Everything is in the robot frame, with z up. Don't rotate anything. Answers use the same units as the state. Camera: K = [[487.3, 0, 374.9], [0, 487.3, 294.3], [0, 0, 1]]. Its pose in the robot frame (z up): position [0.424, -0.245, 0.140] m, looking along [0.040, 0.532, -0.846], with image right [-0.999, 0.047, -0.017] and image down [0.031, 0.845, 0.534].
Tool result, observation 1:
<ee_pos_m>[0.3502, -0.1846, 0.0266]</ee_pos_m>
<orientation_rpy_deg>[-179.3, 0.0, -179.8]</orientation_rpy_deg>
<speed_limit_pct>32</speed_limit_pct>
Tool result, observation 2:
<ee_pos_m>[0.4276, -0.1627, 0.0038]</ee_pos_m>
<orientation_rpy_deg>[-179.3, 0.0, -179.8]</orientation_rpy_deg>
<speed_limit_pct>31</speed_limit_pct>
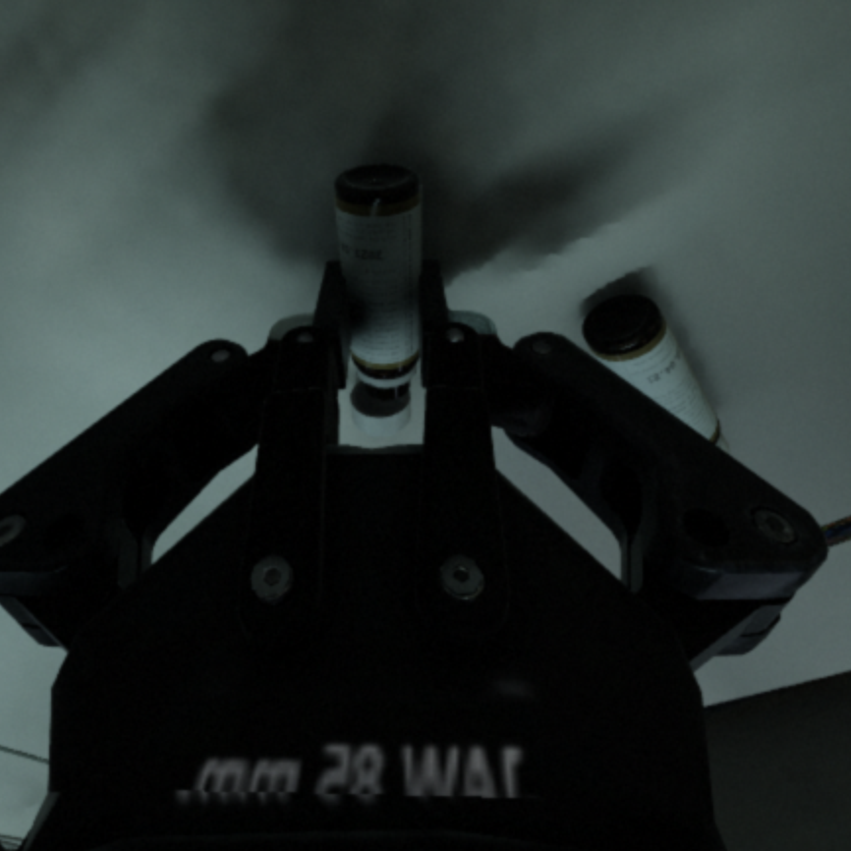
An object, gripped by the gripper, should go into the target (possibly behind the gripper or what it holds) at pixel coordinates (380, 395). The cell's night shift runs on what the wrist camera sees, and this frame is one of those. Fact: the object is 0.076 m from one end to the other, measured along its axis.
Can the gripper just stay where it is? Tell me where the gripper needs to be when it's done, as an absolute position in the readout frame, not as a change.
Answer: [0.4276, -0.1627, 0.0038]

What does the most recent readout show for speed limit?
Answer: 31%
